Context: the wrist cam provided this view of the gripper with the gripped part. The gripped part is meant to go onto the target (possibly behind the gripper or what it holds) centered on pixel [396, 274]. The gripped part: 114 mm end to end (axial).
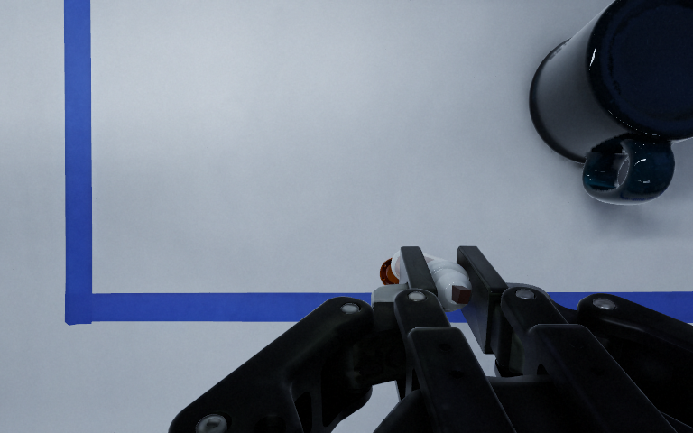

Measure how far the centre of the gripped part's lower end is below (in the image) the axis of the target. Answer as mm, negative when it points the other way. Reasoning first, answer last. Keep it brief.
Leading end at (407, 264), target at (396, 274)
Gap along the axis ≈ 4.7 mm
Pushed straight on, it lands at (406, 264)
Its miss has a component of 11.0 px up in the image
Scale that way ≈ 1.85 px/mm
Offset = 11.0 / 1.85 = 5.9 mm
Answer: -5.9
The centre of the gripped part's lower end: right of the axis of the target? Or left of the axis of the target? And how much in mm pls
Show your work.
Leading end at (407, 264), target at (396, 274)
Gap along the axis ≈ 4.7 mm
Pushed straight on, it lands at (406, 264)
Its miss has a component of 10.4 px right
Scale that way ≈ 1.86 px/mm
Offset = 10.4 / 1.86 = 5.6 mm
Answer: 5.6 mm right
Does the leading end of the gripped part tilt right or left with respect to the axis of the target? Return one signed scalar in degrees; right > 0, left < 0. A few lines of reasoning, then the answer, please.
Leading end at (407, 264)
50 mm back along its center line: (424, 274)
If it were straight, that would be at (414, 276)
The difference has a component of 10.1 px right
At about 2.39 px/mm, that's 10.1 / 2.39 = 4.2 mm
Its rear end leans asin(4.2 / 50) = 5° that way, so its leading end points left
Answer: -5
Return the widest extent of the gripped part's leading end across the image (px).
33
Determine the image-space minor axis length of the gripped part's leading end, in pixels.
33
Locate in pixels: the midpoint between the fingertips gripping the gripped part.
(436, 271)
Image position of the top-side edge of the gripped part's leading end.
(407, 248)
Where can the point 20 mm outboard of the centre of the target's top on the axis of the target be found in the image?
(397, 279)
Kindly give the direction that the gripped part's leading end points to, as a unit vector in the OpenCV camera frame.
[-0.01, 0.02, 1.00]
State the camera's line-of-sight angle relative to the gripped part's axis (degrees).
9
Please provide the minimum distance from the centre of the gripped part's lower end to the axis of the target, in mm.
8.1
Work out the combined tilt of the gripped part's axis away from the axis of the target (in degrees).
5
